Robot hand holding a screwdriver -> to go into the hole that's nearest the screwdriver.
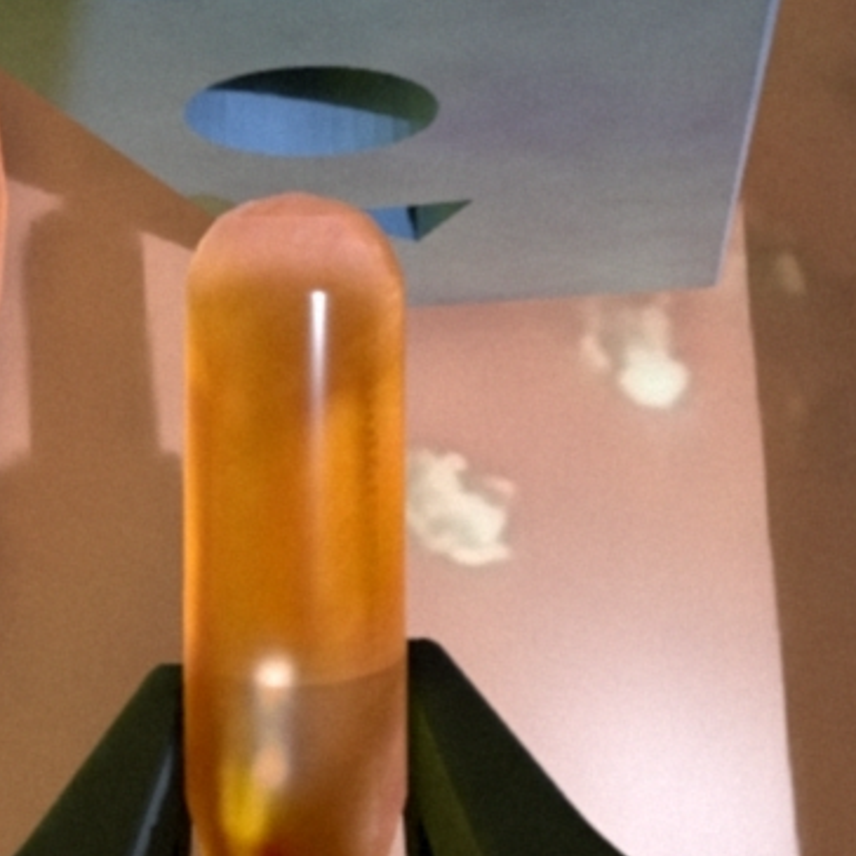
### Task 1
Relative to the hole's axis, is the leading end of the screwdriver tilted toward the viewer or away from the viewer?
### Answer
Toward
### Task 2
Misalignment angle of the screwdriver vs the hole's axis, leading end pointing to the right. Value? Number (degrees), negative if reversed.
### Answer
1
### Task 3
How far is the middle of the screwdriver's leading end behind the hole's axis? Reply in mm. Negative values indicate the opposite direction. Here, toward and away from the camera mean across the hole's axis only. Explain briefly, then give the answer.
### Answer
Leading end at (294, 192), hole at (310, 115)
Gap along the axis ≈ 7.7 mm
Pushed straight in, it lands at (293, 106)
Its miss has a component of 9.6 px toward the viewer
Scale that way ≈ 4.06 px/mm
Offset = 9.6 / 4.06 = 2.4 mm
=> -2.4
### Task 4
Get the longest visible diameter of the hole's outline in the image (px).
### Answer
255 px
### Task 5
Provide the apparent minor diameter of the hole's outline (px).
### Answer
90 px
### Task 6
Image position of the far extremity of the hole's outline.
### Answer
(310, 155)
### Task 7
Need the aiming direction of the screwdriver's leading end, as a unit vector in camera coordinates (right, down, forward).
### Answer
[0.00, -1.00, -0.08]
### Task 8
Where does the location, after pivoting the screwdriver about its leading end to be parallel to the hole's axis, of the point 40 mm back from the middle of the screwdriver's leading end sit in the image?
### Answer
(300, 682)
